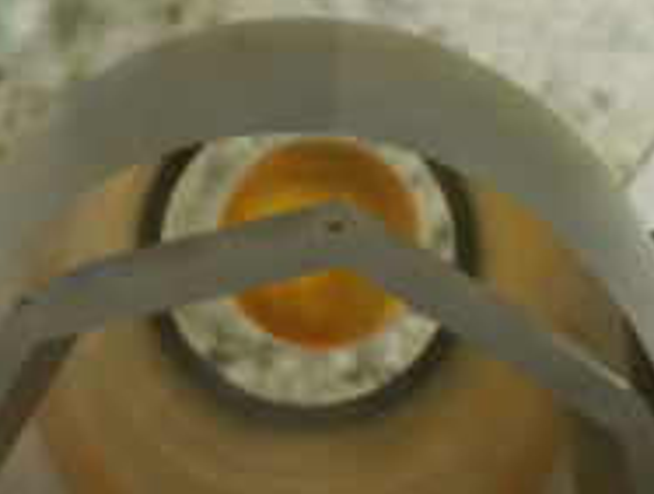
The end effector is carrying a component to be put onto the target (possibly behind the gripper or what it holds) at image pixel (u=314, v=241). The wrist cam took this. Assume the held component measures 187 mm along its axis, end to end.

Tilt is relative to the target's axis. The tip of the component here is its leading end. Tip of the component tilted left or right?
Left
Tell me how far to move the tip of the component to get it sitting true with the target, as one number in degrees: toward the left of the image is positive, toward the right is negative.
-3°
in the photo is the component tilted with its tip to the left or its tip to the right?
left
